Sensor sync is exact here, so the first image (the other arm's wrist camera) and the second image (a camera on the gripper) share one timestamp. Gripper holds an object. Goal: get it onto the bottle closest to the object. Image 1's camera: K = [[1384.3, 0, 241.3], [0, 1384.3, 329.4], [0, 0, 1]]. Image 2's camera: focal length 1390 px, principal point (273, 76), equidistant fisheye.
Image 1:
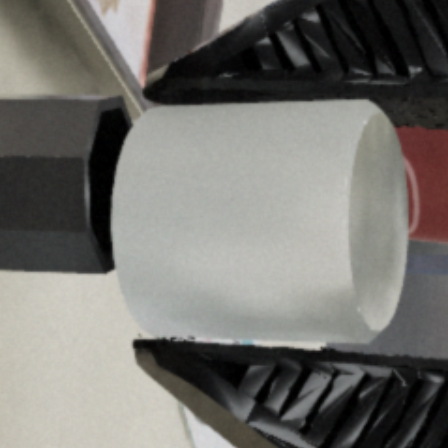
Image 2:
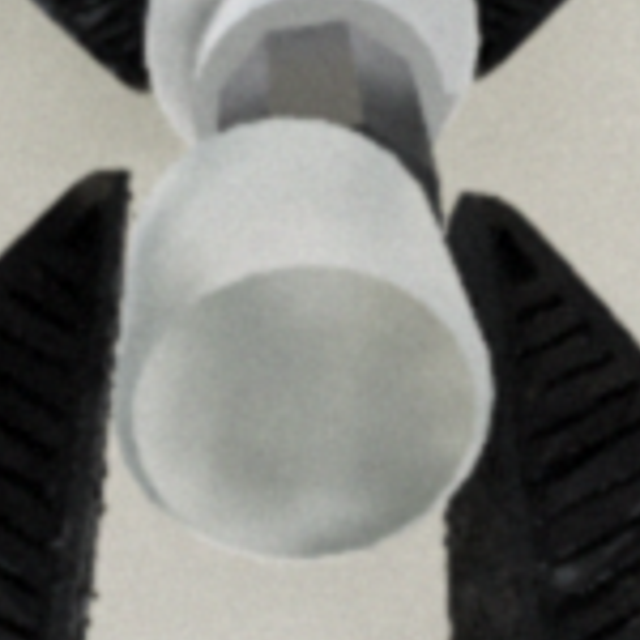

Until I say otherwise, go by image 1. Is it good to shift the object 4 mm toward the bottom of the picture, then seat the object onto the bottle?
Not yet. That move goes the wrong way. Tilt the object's rear end 8° away from the viewer, pivoting on its leading end. Move the object 4 mm toward the top of the picture. Then slide it straight on.

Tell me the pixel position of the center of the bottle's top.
(113, 184)

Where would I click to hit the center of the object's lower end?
(163, 222)

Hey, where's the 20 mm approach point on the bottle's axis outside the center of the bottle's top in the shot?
(279, 187)

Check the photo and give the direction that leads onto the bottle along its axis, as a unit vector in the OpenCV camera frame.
[-0.97, -0.04, 0.23]

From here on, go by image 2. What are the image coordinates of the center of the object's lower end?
(285, 265)

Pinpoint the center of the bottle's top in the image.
(332, 228)

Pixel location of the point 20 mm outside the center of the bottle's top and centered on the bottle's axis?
(346, 360)

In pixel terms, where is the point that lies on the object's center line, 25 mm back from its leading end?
(304, 411)

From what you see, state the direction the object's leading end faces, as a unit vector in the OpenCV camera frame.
[-0.04, -0.29, 0.96]

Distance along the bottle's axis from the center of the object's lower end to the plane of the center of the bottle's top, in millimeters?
6 mm

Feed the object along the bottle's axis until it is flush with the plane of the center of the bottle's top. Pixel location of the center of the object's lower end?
(283, 228)

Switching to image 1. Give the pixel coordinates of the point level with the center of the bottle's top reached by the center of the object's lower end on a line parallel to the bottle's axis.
(112, 221)
